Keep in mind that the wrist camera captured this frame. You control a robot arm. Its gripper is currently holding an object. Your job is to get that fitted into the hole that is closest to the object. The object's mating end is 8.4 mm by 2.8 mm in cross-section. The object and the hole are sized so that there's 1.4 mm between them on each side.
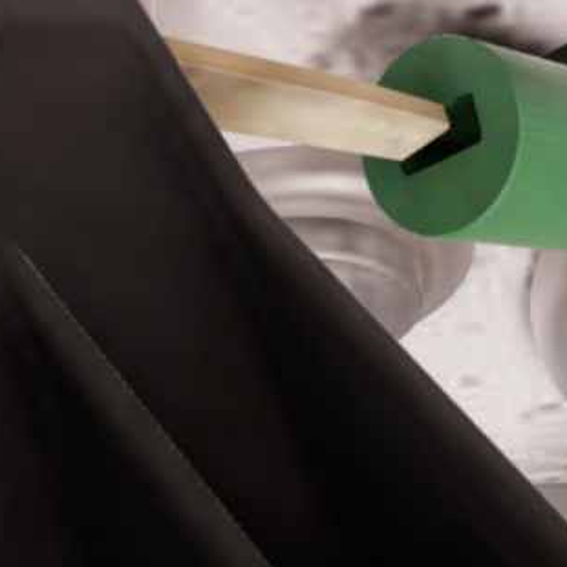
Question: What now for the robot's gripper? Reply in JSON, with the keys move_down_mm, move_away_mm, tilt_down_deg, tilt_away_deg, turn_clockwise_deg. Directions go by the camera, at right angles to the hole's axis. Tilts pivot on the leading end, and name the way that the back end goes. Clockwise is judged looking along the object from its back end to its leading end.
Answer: {"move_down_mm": -0.2, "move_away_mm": 0.2, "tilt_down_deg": 0, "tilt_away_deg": 0, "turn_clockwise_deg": 8}
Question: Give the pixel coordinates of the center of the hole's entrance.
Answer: (436, 135)
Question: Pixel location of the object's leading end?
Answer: (420, 133)
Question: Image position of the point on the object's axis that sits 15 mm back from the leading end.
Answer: (325, 114)
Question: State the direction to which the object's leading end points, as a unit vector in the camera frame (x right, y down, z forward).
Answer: [0.62, 0.16, 0.77]
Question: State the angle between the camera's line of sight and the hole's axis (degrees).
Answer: 39
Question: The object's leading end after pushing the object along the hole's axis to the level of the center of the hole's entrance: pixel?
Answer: (438, 137)
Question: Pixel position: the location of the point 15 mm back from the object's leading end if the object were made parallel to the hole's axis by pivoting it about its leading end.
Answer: (324, 115)
